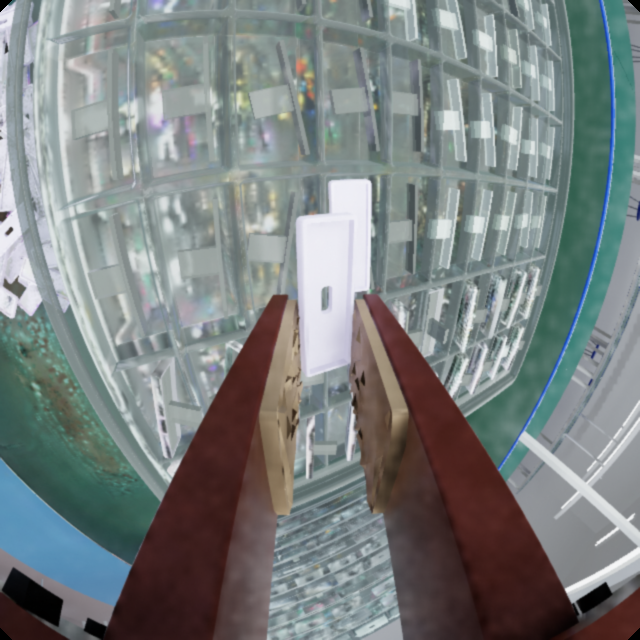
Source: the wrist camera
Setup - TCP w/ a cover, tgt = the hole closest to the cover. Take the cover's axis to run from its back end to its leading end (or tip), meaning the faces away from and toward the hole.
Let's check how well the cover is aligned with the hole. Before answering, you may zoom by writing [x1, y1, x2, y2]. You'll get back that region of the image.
[60, 70, 420, 430]
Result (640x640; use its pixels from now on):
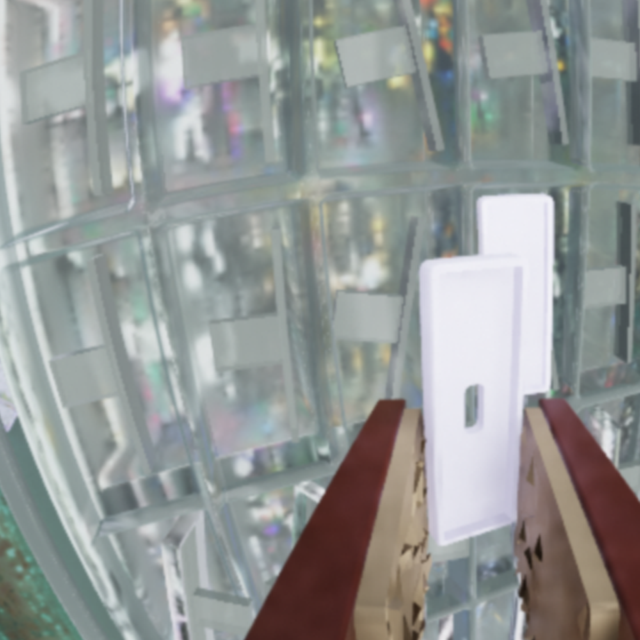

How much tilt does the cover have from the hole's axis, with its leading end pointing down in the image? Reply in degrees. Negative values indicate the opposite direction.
0

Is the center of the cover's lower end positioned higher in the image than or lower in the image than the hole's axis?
Lower

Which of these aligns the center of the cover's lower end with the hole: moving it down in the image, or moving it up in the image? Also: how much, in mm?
4.1 mm up

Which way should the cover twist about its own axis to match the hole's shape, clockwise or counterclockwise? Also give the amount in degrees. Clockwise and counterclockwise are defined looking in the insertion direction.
1° counterclockwise

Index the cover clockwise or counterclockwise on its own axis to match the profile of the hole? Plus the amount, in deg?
1° counterclockwise
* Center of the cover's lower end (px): (468, 404)
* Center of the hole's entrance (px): (402, 324)
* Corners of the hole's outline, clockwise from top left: (321, 196), (462, 184), (466, 428), (350, 458)
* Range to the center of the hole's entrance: 8.3 cm
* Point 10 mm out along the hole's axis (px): (428, 343)
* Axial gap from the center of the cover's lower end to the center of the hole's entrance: 22.1 mm
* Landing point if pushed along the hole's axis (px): (402, 349)
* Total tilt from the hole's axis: 0°
